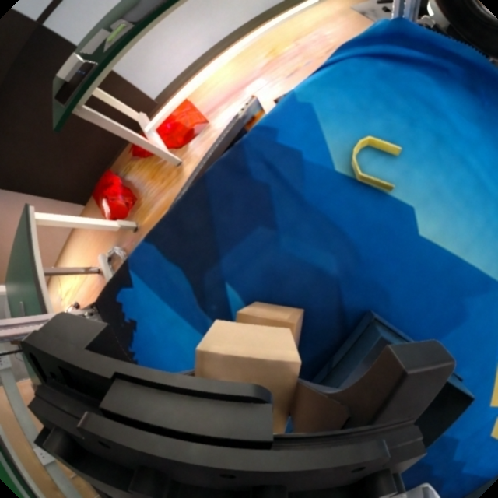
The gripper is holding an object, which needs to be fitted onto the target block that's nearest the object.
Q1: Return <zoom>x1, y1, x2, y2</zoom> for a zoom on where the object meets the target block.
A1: <zoom>190, 270, 340, 420</zoom>
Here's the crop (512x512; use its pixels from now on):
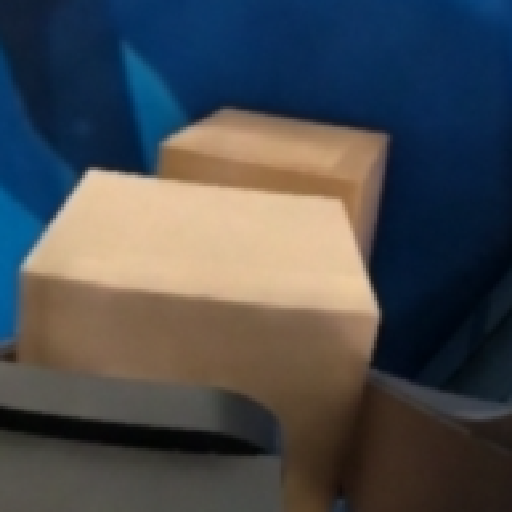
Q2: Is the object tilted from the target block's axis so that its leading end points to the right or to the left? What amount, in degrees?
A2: left, 16.5°
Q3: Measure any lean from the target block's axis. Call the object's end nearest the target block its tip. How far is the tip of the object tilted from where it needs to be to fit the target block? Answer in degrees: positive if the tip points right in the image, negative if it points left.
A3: -16.5°
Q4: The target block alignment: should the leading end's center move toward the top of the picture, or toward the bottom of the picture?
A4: down
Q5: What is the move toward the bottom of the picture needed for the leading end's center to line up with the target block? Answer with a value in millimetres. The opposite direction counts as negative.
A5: 3.4
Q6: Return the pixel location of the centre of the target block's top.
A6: [245, 256]
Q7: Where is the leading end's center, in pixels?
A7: [201, 299]
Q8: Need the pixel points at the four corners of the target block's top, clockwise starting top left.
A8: [158, 141], [364, 179], [331, 366], [140, 319]
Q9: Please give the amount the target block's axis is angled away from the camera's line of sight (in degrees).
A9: 26.7°
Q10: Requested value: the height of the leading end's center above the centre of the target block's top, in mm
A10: 40.2 mm
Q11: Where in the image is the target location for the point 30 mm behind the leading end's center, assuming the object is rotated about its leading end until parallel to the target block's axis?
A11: [151, 352]
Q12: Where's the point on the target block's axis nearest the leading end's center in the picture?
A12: [196, 311]
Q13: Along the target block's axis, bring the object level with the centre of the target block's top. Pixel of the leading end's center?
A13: [249, 246]
